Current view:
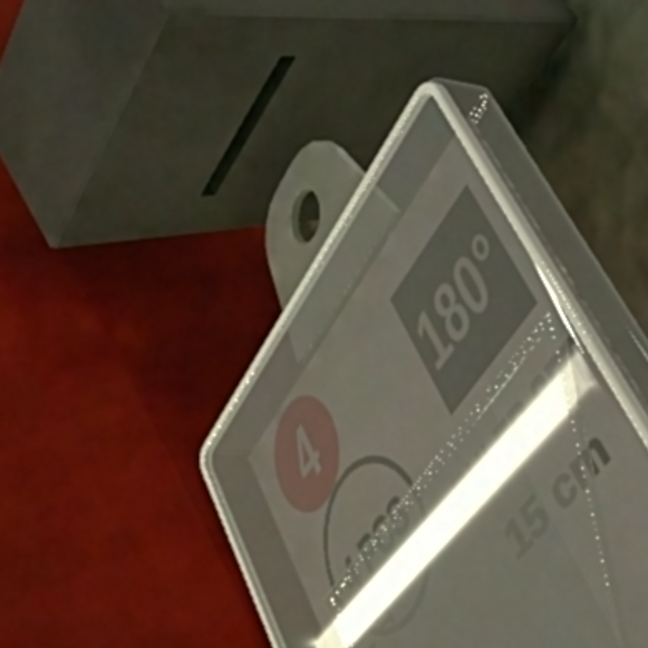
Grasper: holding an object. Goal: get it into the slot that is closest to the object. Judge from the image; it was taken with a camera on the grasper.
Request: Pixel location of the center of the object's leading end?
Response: [288, 175]
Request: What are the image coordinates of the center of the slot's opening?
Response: [245, 129]
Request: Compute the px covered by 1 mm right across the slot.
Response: 7.2
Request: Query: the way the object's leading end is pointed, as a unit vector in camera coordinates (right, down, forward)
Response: [-0.37, -0.80, 0.47]
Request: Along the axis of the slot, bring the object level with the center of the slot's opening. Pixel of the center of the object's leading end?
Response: [255, 121]
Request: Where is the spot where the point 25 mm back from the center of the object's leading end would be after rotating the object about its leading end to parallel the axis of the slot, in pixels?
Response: [378, 319]
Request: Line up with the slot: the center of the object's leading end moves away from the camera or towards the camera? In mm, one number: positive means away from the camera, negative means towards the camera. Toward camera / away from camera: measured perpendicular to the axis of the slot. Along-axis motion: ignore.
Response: 0.4
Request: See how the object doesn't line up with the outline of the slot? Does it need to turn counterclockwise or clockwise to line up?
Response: counterclockwise
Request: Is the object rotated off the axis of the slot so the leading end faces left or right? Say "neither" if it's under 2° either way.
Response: right
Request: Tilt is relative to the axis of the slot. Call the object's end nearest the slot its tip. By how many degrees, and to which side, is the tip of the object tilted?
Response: 4° to the right
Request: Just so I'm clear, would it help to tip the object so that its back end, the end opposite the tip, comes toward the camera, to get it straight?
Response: No
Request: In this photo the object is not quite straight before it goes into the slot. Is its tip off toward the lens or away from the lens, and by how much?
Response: Away from the lens, 12°
